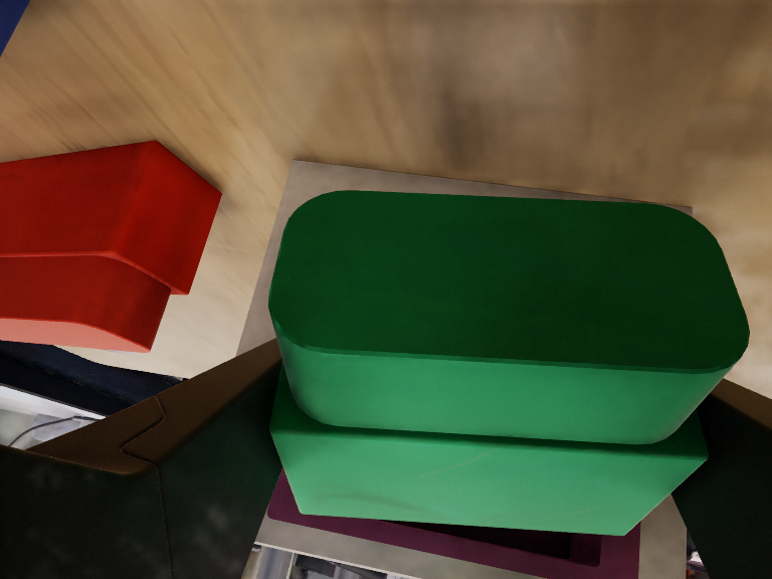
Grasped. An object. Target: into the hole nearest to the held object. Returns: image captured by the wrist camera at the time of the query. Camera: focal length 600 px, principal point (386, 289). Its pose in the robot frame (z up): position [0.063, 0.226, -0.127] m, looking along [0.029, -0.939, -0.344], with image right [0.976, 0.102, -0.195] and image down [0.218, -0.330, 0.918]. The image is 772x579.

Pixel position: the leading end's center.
(460, 447)
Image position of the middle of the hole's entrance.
(457, 456)
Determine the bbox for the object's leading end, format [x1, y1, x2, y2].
[298, 373, 627, 536]
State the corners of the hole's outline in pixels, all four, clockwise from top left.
(336, 361), (609, 408), (599, 568), (303, 505)
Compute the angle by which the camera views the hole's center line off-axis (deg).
6.1
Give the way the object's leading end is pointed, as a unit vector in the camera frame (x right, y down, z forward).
[0.00, 0.61, 0.79]
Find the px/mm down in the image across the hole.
4.4
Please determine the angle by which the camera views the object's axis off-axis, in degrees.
23.8
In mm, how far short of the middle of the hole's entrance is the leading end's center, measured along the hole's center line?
Can't tell exactly when looking along the axis: about 5 to 20 mm. A side view would help.
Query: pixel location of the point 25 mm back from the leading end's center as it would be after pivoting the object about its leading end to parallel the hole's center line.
(464, 429)
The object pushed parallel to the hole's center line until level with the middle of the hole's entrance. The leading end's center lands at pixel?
(458, 456)
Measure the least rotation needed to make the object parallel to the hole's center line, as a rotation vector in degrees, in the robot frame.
[16, 3, 1]
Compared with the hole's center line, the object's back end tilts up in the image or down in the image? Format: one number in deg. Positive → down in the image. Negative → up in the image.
-16.2
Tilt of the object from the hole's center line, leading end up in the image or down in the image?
down
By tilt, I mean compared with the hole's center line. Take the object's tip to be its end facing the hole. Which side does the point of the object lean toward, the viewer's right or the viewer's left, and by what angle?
The viewer's left, 4.6°
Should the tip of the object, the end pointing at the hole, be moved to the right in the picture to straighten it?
Yes
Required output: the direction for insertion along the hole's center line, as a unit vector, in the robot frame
[0.19, -0.98, 0.00]
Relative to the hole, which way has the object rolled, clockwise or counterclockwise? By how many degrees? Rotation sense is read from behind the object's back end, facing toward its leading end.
8.0 deg counterclockwise
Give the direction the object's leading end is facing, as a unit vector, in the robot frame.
[0.16, -0.94, 0.29]
